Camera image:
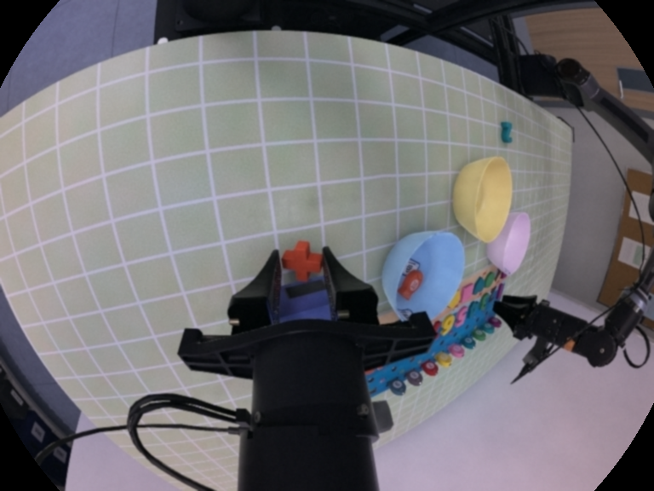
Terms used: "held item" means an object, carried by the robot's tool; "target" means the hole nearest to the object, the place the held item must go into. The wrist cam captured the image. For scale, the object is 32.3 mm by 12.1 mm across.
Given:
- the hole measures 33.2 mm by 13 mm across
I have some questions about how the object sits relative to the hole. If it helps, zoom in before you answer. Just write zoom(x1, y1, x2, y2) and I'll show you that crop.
zoom(250, 240, 350, 340)
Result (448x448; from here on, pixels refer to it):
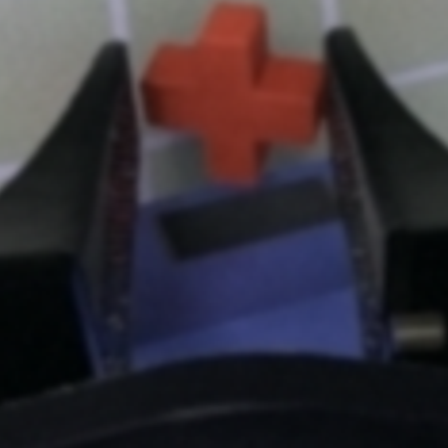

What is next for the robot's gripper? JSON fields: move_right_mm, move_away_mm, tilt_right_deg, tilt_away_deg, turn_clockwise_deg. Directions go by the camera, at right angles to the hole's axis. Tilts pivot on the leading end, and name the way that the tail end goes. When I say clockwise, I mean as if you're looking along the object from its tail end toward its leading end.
{"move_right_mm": 2.0, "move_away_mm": -6.7, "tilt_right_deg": 4, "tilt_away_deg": 1, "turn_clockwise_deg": -35}

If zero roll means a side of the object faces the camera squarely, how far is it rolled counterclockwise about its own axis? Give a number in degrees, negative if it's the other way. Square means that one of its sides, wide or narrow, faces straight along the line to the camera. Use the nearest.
-18

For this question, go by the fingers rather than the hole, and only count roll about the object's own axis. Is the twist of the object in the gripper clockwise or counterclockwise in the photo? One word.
clockwise

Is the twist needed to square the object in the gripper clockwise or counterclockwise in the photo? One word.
counterclockwise

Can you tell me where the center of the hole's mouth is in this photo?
(251, 216)

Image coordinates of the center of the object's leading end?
(241, 164)

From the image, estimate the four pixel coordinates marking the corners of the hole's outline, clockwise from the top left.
(156, 214), (318, 175), (345, 218), (178, 261)

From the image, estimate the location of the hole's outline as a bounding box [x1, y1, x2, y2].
[156, 175, 345, 261]

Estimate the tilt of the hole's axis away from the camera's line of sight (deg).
46

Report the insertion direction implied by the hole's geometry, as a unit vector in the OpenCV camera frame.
[-0.07, 0.83, 0.56]

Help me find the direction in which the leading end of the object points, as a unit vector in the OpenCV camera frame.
[0.00, 0.82, 0.58]

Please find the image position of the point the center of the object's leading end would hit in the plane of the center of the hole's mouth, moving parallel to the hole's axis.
(240, 192)

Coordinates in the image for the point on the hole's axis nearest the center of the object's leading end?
(251, 188)
